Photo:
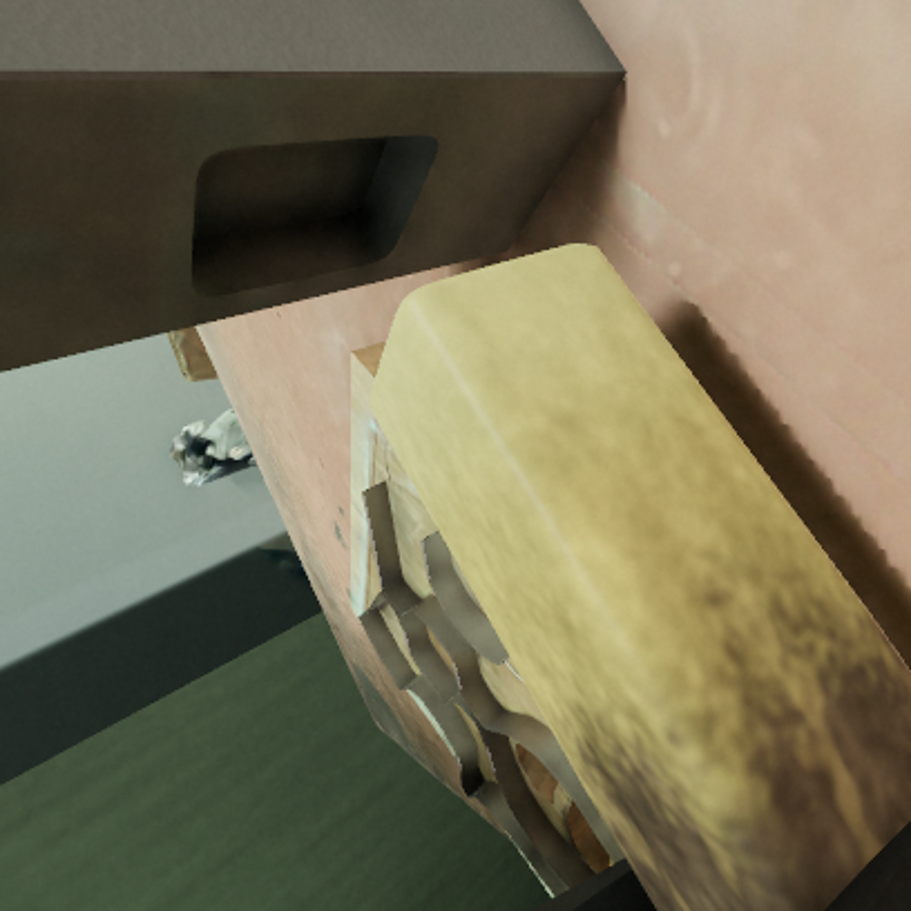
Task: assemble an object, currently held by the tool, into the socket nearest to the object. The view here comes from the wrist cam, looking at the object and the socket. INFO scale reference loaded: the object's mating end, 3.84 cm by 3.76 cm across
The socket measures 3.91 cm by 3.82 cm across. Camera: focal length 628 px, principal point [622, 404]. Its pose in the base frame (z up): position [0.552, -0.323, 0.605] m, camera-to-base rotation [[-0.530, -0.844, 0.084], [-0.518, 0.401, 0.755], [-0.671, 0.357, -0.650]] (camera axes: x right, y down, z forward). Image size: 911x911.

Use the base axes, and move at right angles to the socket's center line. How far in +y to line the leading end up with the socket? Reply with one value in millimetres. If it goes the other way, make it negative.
+8.1

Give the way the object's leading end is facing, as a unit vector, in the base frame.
[1.00, 0.06, -0.01]

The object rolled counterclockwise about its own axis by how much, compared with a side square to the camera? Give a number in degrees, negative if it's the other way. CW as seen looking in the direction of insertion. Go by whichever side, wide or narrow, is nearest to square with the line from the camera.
-31

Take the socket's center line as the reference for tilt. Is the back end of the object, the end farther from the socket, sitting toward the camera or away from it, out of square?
Toward the camera

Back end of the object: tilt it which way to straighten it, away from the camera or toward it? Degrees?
Away from the camera, 3°

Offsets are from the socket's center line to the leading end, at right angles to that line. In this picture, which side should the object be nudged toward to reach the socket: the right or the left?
It should be nudged toward the left.

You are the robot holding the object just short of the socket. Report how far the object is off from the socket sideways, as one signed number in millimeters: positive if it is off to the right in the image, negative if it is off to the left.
+14.3 mm

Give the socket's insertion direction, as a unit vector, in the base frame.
[1.00, 0.00, 0.00]

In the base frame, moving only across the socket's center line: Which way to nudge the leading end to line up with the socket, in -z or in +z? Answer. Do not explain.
+z

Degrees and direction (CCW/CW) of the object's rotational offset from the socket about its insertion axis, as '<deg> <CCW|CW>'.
4 CCW

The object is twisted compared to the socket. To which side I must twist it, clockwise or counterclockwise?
Clockwise
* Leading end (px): [475, 318]
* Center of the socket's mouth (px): [317, 218]
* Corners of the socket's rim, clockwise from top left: [196, 150], [446, 132], [390, 259], [190, 303]
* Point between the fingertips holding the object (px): [875, 807]
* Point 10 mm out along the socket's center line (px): [345, 265]
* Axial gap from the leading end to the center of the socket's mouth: 29.8 mm
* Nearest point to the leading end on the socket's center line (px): [402, 361]
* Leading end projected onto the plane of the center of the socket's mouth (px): [389, 179]
